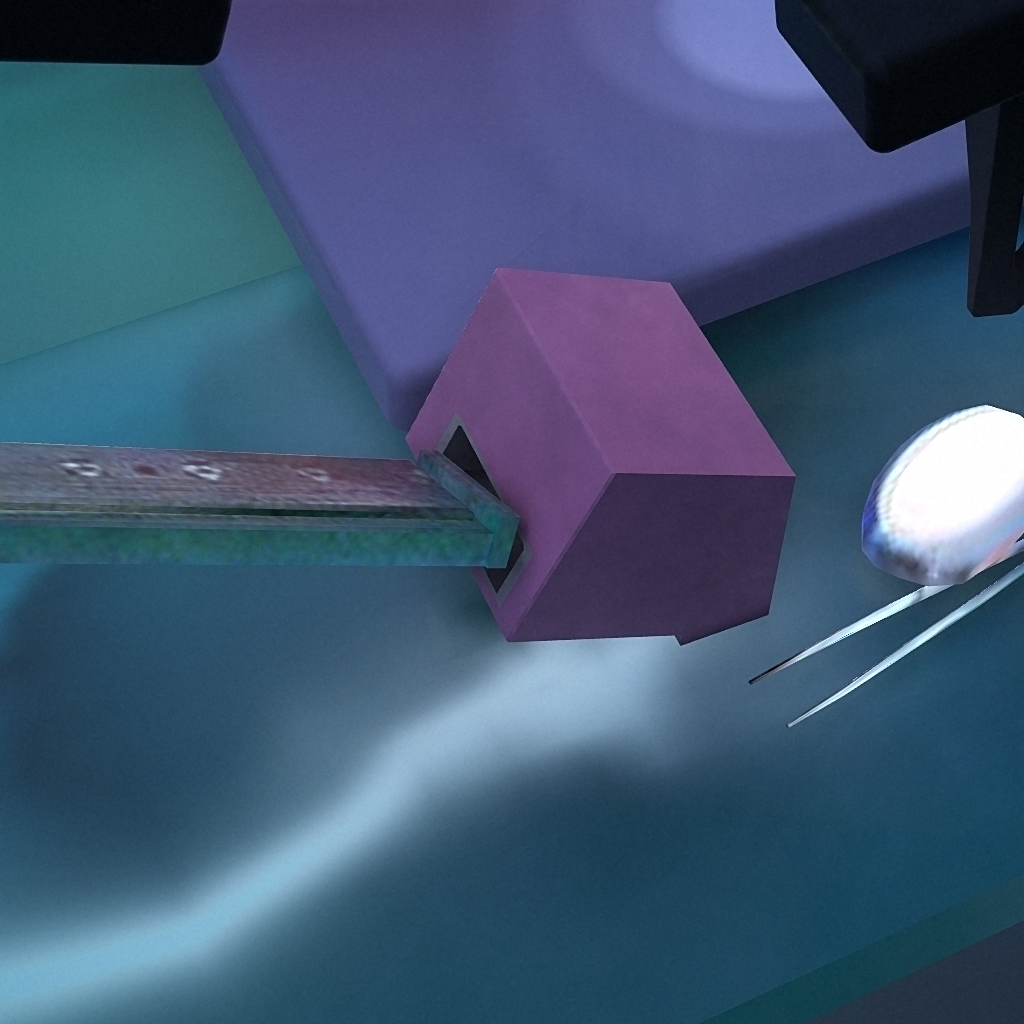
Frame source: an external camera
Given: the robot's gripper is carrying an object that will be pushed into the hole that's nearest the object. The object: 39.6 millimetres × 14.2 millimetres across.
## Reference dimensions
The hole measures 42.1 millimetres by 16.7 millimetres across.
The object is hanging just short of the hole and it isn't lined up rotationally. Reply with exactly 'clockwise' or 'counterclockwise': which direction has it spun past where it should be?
counterclockwise
